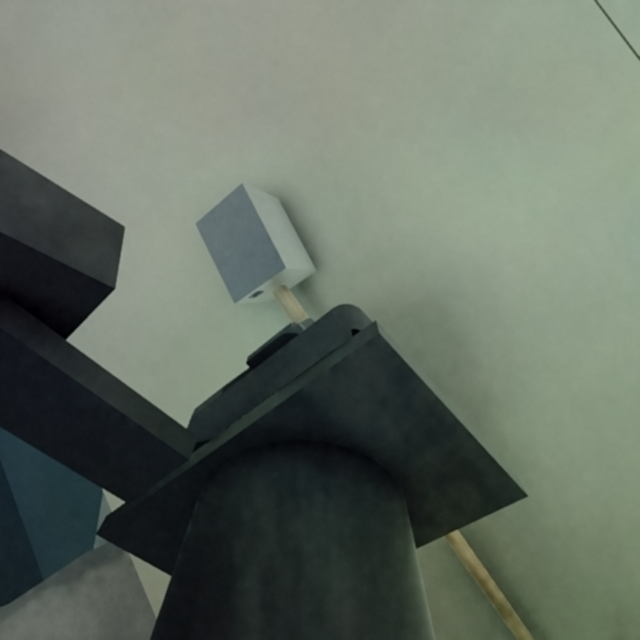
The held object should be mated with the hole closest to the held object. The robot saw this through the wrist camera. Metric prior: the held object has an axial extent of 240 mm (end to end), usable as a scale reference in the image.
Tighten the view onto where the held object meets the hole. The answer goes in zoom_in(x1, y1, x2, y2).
zoom_in(200, 240, 300, 340)
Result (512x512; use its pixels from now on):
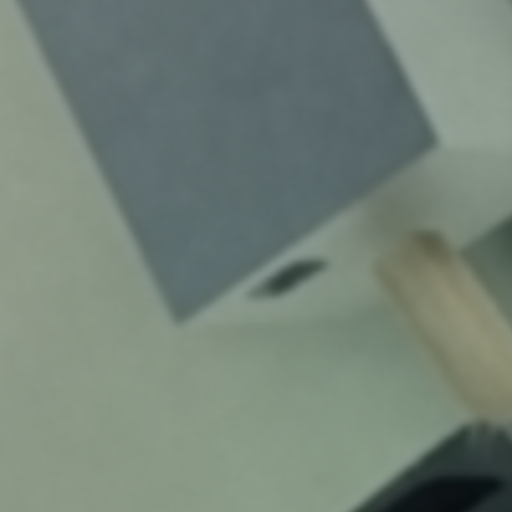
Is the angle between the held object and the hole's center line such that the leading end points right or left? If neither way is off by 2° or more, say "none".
Left
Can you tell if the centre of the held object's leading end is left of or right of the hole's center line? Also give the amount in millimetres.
Right, 11.9 mm
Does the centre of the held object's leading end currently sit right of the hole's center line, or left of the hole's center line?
Right
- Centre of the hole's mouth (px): [286, 279]
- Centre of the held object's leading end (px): [402, 249]
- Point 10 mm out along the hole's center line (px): [329, 364]
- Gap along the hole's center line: 2.4 mm
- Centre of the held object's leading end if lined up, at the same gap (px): [297, 299]
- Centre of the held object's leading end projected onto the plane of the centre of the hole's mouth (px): [392, 229]
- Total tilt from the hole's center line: 8°
